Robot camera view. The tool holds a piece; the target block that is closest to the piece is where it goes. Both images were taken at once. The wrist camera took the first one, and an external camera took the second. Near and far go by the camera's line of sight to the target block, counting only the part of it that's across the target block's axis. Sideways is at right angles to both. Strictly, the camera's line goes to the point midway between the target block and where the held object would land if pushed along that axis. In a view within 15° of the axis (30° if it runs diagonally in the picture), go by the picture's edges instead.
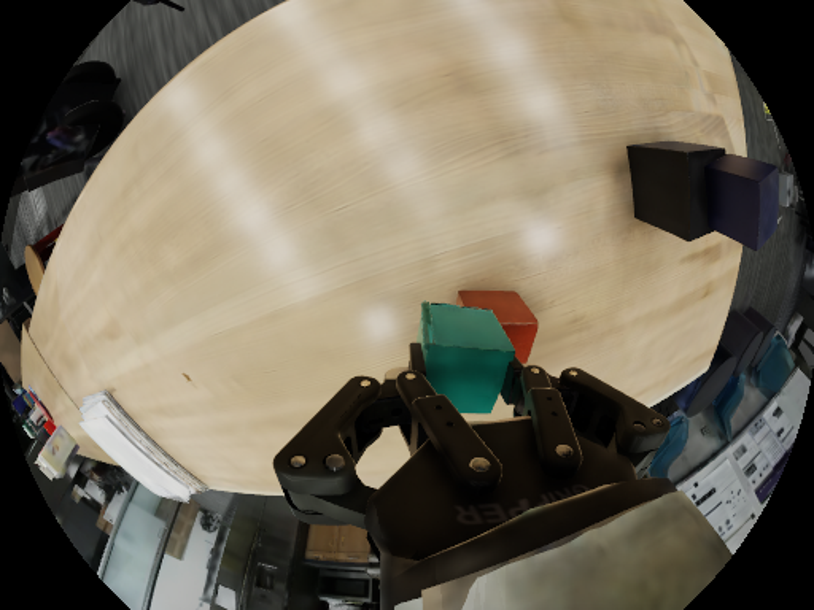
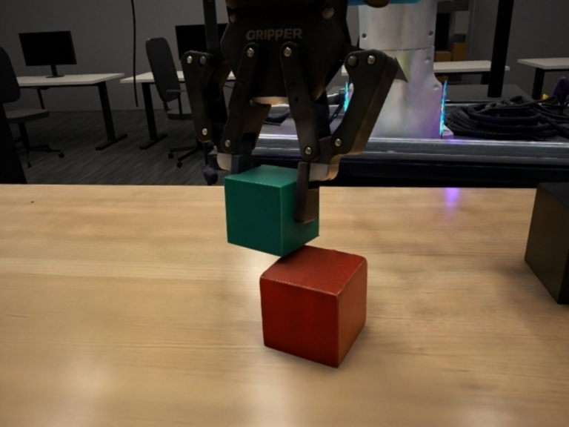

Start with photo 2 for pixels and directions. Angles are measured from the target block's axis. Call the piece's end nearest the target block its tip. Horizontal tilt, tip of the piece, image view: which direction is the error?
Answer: Left

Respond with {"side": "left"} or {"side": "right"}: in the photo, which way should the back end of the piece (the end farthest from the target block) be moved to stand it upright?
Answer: {"side": "left"}

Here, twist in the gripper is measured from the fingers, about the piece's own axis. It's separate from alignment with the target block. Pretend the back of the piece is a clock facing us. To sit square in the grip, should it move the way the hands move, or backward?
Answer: It should move backward, 6°.

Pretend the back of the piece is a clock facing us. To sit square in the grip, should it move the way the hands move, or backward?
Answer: It should move backward, 6°.

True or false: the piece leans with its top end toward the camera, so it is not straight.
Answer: False

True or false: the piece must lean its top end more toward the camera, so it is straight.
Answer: True

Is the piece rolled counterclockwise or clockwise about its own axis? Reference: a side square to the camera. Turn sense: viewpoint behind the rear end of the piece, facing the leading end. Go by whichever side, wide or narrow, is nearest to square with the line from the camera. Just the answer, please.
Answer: clockwise

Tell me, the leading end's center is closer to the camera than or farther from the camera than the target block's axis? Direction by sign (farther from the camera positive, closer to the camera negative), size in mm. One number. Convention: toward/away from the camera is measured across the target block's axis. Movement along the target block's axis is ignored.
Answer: 32

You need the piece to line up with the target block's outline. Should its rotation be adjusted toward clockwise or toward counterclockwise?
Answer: It should be adjusted toward counterclockwise.

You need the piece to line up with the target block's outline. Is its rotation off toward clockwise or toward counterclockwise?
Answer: It's off toward clockwise.

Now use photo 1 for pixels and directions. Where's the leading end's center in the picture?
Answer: (451, 336)

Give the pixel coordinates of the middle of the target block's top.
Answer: (499, 353)

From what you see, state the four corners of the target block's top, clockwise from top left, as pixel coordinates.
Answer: (470, 323), (540, 322), (522, 377), (460, 380)

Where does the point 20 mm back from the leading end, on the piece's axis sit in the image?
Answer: (456, 354)

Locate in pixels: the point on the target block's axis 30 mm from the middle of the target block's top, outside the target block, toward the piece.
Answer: (512, 382)

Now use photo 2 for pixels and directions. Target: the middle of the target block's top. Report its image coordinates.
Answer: (314, 265)

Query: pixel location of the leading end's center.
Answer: (274, 239)

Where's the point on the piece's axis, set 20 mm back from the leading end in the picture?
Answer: (273, 211)

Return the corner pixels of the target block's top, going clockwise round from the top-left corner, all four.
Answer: (257, 275), (296, 242), (368, 256), (338, 295)

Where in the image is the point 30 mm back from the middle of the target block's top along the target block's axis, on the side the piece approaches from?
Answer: (314, 220)

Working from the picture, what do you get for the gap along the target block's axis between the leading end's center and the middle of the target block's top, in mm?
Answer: 3

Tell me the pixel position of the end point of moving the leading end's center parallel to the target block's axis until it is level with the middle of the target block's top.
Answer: (274, 243)

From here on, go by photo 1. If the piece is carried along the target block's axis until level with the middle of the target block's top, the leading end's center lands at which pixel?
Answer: (450, 333)
